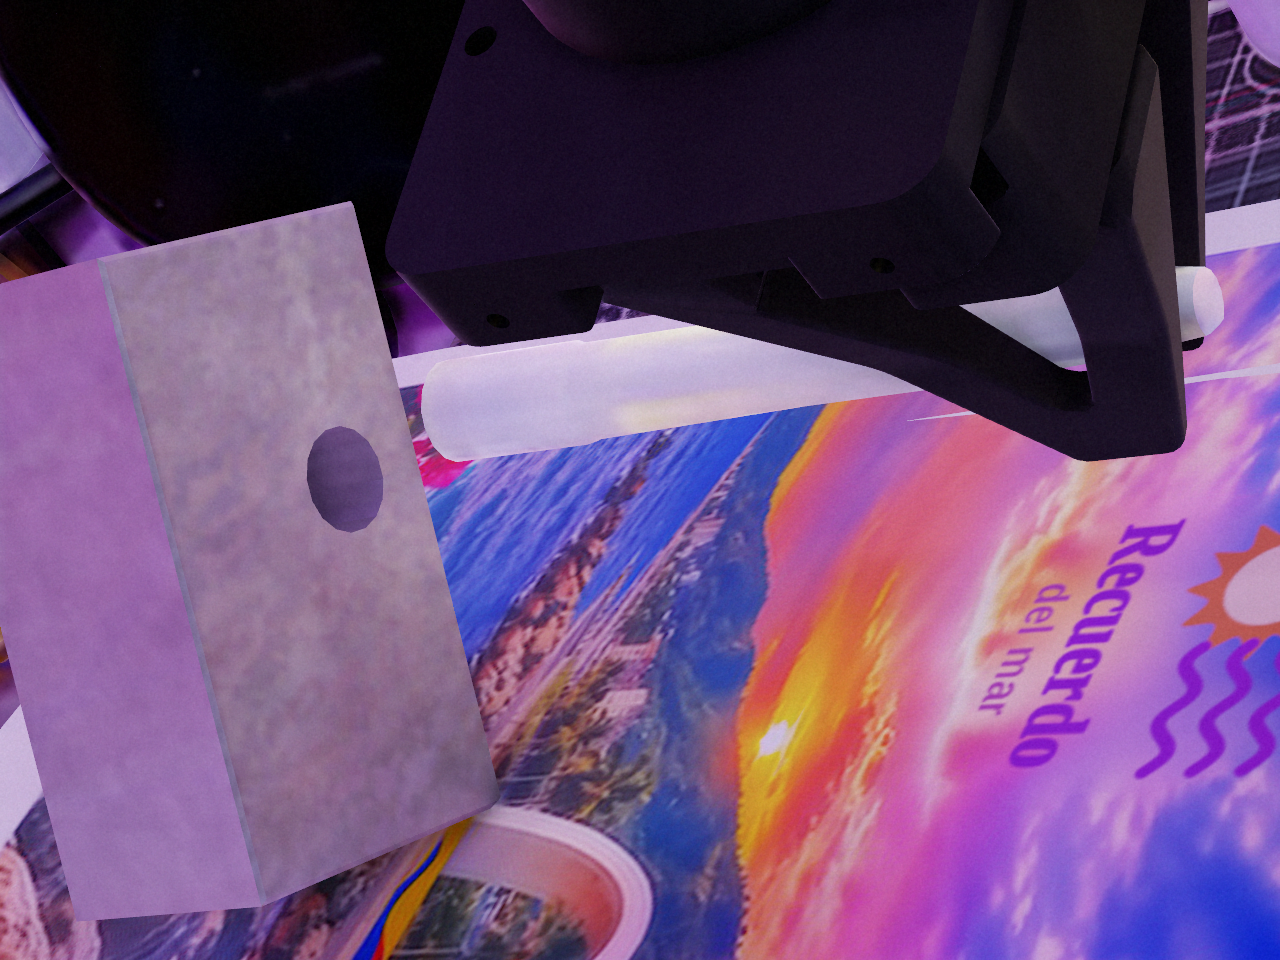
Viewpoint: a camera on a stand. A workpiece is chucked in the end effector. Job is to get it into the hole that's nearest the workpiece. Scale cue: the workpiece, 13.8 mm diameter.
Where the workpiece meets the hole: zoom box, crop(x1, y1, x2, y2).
crop(240, 60, 940, 760)
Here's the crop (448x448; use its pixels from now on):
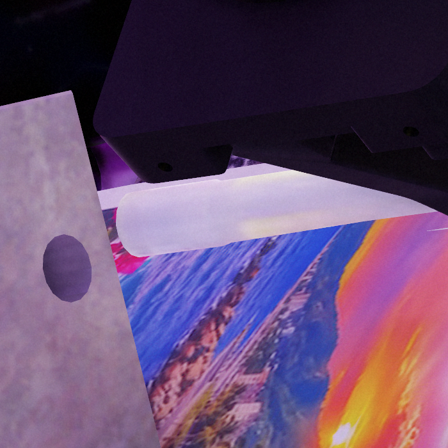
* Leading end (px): [131, 225]
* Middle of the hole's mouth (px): [67, 268]
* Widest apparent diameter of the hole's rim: 69 px
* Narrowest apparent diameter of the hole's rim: 48 px
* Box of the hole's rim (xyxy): [42, 234, 91, 302]
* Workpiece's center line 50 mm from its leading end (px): [332, 194]
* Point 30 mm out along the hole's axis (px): [167, 249]
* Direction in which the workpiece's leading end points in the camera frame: [-0.83, 0.11, 0.55]
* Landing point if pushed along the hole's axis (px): [57, 240]
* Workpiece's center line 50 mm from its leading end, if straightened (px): [312, 188]
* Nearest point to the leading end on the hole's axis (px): [141, 254]

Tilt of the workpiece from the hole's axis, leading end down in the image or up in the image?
Up

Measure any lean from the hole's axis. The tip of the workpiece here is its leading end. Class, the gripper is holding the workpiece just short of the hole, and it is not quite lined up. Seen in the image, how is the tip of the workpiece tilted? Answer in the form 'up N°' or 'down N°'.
up 2°

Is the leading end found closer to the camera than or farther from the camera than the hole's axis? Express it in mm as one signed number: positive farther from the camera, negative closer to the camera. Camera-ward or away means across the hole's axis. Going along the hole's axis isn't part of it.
-1.3

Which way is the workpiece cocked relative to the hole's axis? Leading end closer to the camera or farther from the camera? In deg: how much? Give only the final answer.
Closer, 7 degrees

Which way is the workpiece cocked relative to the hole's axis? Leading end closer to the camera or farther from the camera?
Closer
